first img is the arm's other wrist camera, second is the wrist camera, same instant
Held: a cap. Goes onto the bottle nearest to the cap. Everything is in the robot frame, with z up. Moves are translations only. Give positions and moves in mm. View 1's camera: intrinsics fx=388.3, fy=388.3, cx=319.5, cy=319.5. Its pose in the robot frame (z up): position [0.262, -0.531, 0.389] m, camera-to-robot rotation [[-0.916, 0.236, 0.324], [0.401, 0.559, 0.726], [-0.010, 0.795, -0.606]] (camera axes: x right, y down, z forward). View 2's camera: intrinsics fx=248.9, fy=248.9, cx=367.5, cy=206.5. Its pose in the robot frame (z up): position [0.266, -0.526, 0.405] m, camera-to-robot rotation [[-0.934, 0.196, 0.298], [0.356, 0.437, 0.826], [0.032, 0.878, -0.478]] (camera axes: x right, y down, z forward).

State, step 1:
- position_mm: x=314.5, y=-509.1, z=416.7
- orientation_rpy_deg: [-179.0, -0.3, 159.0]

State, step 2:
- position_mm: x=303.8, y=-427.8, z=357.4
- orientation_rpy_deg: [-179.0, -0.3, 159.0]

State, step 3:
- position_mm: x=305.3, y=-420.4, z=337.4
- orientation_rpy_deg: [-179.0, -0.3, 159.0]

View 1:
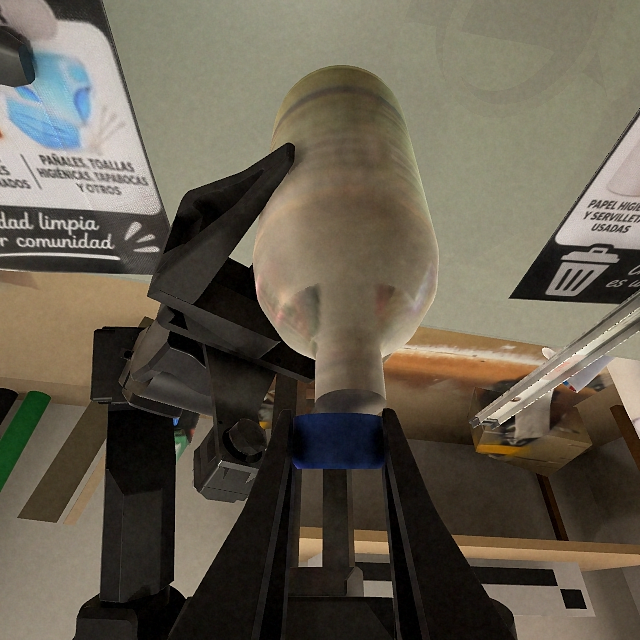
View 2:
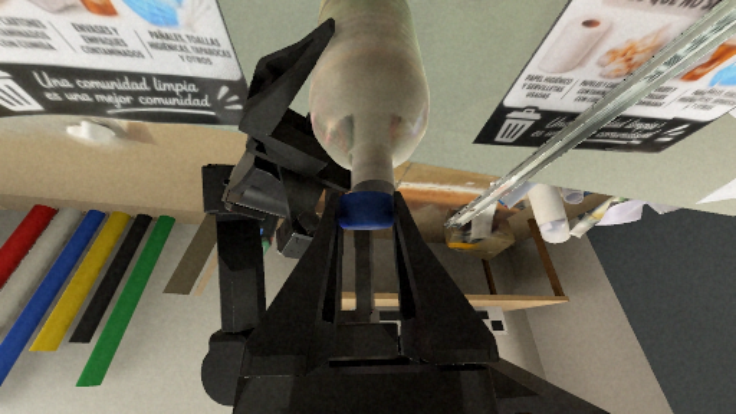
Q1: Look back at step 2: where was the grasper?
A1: x=303.8, y=-427.8, z=357.4
